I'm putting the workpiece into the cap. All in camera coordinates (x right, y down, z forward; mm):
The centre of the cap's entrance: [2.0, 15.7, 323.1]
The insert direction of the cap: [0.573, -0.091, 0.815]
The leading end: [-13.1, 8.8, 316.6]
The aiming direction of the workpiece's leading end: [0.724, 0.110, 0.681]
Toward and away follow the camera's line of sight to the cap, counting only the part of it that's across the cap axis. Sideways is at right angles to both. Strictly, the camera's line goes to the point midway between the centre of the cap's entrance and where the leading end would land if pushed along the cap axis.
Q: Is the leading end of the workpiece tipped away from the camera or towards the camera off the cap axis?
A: towards

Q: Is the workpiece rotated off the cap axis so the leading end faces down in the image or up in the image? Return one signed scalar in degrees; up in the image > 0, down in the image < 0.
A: -13

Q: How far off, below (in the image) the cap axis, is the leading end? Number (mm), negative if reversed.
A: -9.5

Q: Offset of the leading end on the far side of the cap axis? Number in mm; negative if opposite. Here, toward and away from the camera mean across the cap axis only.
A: 6.9
